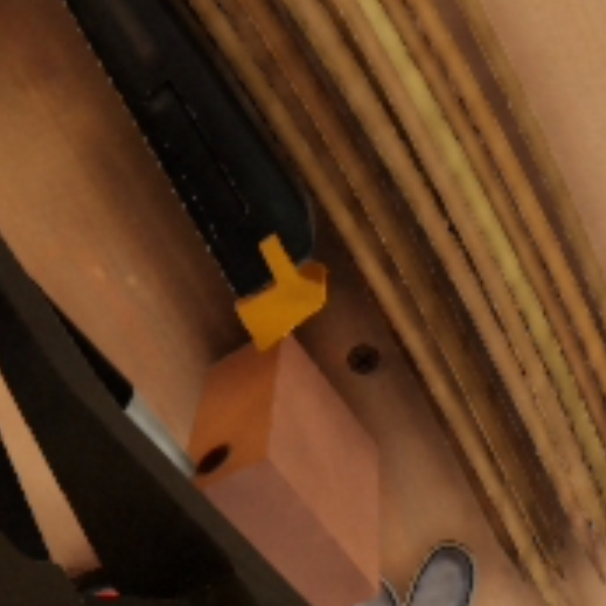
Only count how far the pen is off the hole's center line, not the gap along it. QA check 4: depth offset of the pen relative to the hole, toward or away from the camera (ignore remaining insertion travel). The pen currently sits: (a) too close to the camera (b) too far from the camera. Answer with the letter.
a
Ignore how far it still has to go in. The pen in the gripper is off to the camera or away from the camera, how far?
To the camera, 3 mm.
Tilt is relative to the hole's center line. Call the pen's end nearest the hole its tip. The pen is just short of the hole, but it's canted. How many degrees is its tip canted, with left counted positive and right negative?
-5°
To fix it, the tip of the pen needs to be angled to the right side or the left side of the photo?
It needs to be angled to the left side.
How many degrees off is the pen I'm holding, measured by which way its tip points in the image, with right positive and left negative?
5°
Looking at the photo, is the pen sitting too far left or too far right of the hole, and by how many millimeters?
Too far left, 4 mm
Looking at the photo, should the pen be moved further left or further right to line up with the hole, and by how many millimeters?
Further right, 4 mm
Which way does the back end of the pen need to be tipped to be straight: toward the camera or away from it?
The back end needs to be tipped away from the camera.
